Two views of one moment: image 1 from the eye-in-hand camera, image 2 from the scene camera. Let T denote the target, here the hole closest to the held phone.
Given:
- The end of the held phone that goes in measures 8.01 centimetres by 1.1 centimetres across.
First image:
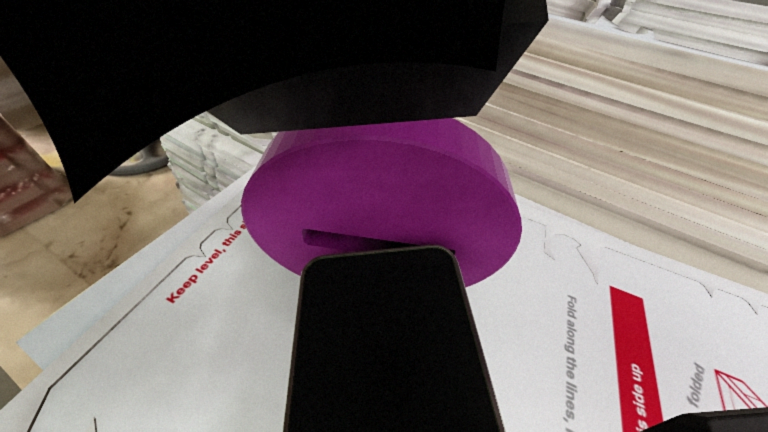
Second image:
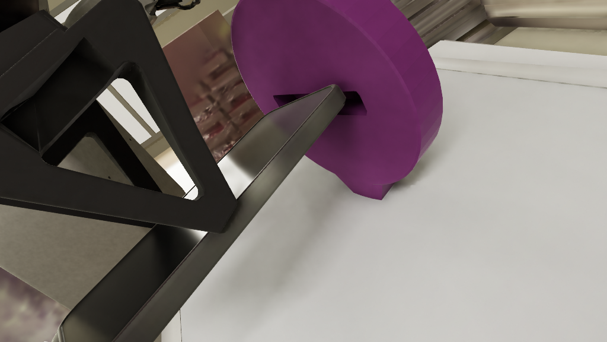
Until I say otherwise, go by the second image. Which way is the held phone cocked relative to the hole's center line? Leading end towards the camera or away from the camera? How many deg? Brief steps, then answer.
If it were straight, the held phone would be seen about 60° from end-on
It's seen about 51° from end-on
Its rear end leans 60 - 51 = 9° towards the camera, so its leading end points away from the camera
Final answer: away, 9°
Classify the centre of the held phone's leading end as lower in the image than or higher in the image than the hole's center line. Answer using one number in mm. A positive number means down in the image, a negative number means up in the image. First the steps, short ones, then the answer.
Leading end at [304, 104], hole at [314, 104]
Gap along the axis ≈ 6.4 mm
Pushed straight in, it lands at [310, 98]
Its miss has a component of 6.8 px up in the image
Scale that way ≈ 1.55 px/mm
Offset = 6.8 / 1.55 = 4.4 mm
Final answer: -4.4
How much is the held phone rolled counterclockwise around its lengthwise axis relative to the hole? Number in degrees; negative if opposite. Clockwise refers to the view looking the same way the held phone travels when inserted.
10
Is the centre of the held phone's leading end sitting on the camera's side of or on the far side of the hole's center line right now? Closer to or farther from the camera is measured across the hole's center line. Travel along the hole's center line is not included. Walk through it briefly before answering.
The second image: leading end at [304, 104], hole at [314, 104]
The first image: leading end at [378, 252], hole at [378, 247]
Let g be the gap along the axis, d the offset away from the second image's camera, and s the offset downward in the second image
s ≈ -4.4 mm
In the second image it looks 4.4 mm out along the axis: 0.86 g + 0.51 d + 0.01 s = 4.4
In the first image it looks 0.2 mm across the axis (right is positive): -0.92 d + 0.38 s = 0.2
Solving: g = 6.4 mm, d = -2.0 mm
Final answer: camera's side
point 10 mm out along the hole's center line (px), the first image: [376, 263]
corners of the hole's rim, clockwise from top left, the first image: [301, 228], [457, 250], [447, 264], [304, 244]
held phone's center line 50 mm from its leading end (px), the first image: [386, 353]
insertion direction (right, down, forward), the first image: [0.09, -0.78, 0.62]
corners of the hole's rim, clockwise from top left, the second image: [271, 95], [357, 90], [369, 115], [283, 113]
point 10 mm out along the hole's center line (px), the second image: [304, 113]
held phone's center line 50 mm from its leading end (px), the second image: [257, 155]
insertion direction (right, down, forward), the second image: [0.63, -0.69, 0.37]
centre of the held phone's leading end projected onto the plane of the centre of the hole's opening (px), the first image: [379, 242]
